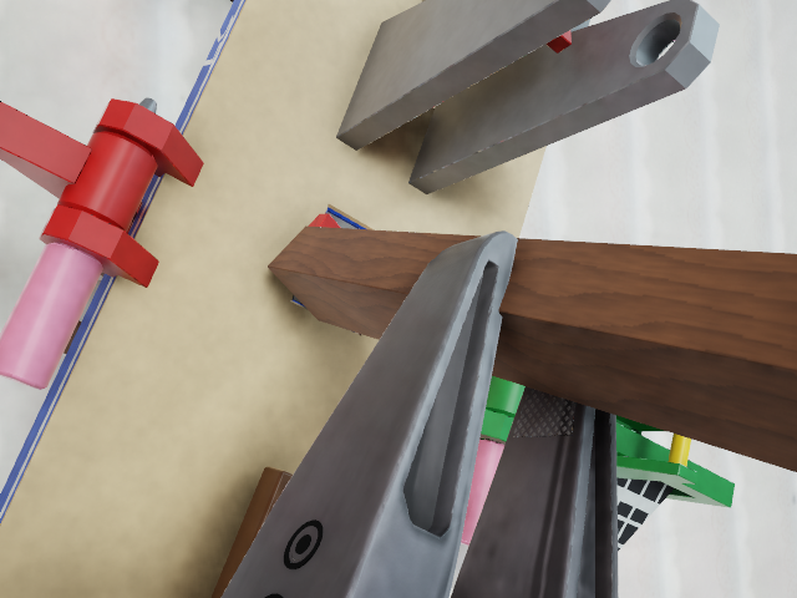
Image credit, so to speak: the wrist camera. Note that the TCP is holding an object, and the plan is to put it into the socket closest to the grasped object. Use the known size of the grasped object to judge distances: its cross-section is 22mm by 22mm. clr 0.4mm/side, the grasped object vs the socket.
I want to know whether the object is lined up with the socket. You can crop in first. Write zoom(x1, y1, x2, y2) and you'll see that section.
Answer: zoom(110, 150, 450, 490)
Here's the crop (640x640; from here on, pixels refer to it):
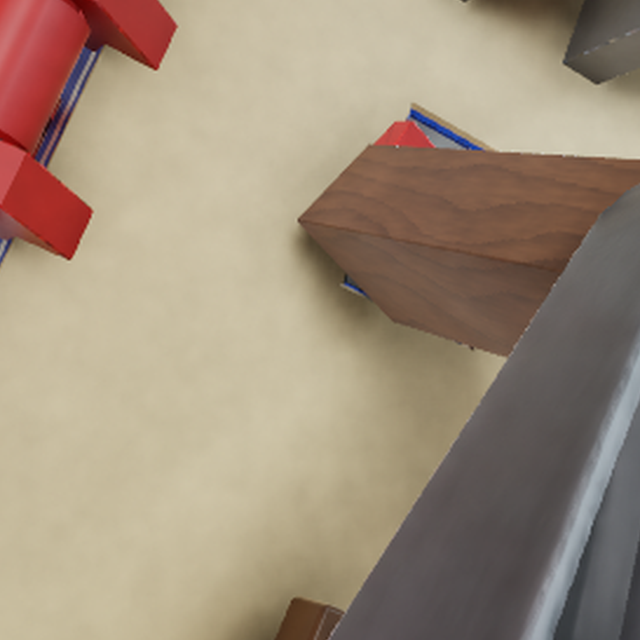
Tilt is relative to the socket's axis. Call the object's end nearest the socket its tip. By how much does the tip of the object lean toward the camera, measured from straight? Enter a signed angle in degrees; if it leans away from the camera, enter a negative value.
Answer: -5°
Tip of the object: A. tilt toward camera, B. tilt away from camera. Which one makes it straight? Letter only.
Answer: A
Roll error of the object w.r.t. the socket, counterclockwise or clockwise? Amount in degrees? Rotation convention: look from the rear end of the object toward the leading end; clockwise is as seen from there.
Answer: clockwise, 19°
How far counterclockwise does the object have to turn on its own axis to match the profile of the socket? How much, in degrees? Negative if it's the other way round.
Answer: 19
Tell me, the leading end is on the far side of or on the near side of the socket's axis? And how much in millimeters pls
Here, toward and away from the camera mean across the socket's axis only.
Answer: near side, 11.8 mm
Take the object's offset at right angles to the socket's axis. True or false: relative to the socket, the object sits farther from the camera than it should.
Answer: False
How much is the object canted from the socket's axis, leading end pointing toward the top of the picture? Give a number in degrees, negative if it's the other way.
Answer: 10
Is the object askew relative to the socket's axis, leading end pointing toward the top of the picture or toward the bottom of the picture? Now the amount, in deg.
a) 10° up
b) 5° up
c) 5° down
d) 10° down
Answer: a
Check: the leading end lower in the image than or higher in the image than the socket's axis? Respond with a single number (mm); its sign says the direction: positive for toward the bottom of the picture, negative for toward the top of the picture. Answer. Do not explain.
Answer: -3.3
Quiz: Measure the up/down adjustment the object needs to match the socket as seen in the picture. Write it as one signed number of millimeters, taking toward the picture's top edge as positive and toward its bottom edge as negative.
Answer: -3.3 mm
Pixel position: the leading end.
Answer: (390, 218)
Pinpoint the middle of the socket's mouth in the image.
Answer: (443, 226)
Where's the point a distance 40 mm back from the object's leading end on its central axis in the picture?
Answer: (519, 239)
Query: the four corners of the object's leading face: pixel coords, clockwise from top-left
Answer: (393, 115), (481, 216), (388, 319), (293, 219)
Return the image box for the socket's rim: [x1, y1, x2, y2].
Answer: [342, 104, 534, 348]
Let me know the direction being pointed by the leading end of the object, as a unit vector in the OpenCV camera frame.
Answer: [-0.50, -0.10, 0.86]
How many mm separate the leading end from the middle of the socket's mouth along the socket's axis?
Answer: 6.1 mm
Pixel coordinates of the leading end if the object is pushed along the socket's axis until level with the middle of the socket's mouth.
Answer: (372, 223)
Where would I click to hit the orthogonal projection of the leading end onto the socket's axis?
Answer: (462, 222)
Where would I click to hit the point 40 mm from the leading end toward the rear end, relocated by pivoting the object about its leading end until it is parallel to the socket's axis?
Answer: (531, 179)
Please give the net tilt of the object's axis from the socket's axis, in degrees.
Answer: 11°
